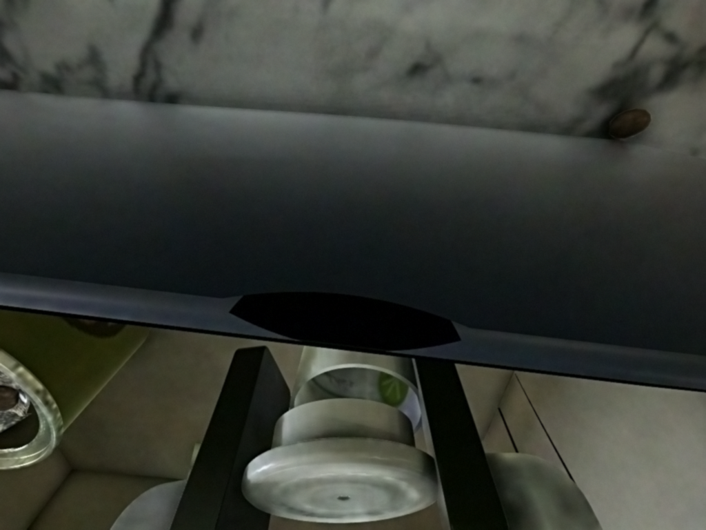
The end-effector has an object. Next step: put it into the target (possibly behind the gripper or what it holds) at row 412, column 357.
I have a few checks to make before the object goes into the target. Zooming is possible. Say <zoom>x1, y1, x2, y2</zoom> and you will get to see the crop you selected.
<zoom>270, 270, 530, 530</zoom>
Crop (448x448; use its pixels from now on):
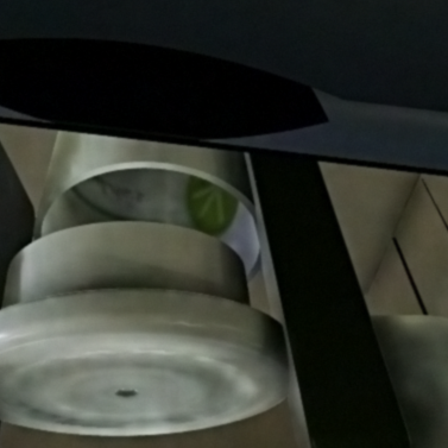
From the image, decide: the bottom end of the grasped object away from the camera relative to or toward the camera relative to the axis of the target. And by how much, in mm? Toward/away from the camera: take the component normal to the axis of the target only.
1.8 mm toward
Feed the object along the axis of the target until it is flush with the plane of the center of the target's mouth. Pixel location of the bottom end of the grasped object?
[130, 234]
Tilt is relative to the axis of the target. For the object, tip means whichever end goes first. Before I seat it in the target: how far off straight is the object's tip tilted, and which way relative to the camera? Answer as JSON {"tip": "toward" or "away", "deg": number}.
{"tip": "toward", "deg": 10}
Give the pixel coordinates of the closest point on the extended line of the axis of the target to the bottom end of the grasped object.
[147, 291]
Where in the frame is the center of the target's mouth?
[149, 245]
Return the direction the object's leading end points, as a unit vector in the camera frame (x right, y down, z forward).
[-0.02, -0.64, 0.77]
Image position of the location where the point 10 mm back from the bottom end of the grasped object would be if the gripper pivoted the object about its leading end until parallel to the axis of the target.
[119, 375]
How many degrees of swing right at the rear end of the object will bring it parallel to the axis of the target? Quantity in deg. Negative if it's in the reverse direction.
-4
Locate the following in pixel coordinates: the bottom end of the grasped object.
[127, 280]
